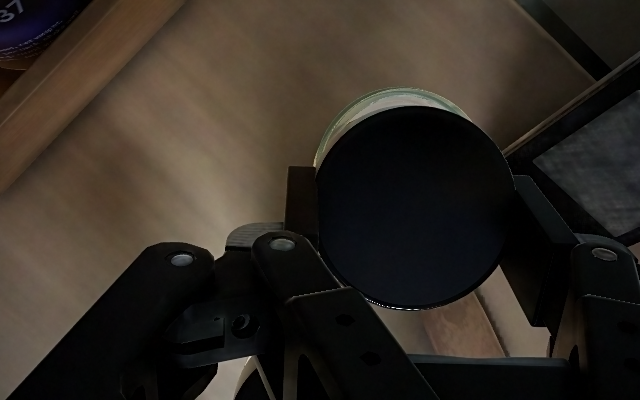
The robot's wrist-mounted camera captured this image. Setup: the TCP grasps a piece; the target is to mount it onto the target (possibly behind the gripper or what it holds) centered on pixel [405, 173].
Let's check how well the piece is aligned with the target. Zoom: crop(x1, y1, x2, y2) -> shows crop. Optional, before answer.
crop(210, 0, 570, 360)
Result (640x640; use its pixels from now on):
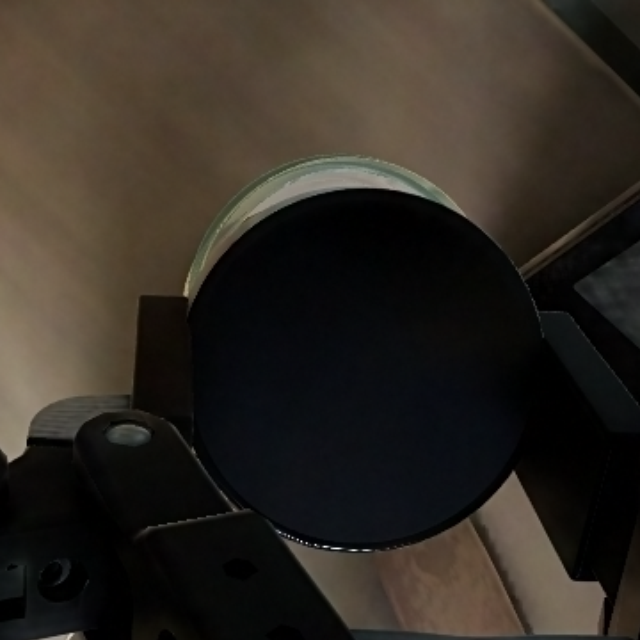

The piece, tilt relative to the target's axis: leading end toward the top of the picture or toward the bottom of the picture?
up

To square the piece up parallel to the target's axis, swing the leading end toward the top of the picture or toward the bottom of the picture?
down

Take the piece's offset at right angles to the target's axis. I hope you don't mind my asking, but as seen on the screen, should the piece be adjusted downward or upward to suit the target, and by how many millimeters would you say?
Upward, 8 mm

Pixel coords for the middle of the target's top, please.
(348, 308)

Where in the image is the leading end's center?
(349, 362)

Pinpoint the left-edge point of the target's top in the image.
(195, 308)

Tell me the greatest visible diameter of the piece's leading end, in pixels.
350 px

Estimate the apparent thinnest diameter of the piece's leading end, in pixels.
340 px

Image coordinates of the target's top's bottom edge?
(347, 460)

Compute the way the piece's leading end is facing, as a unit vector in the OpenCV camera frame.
[-0.03, -0.14, 0.99]

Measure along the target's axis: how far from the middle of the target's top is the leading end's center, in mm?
Hard to tell from nearly end-on: probably 0 to 9 mm. A look from the side would settle it.

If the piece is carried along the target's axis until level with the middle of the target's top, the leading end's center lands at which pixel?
(342, 360)

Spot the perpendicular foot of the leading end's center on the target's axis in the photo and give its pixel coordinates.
(355, 308)
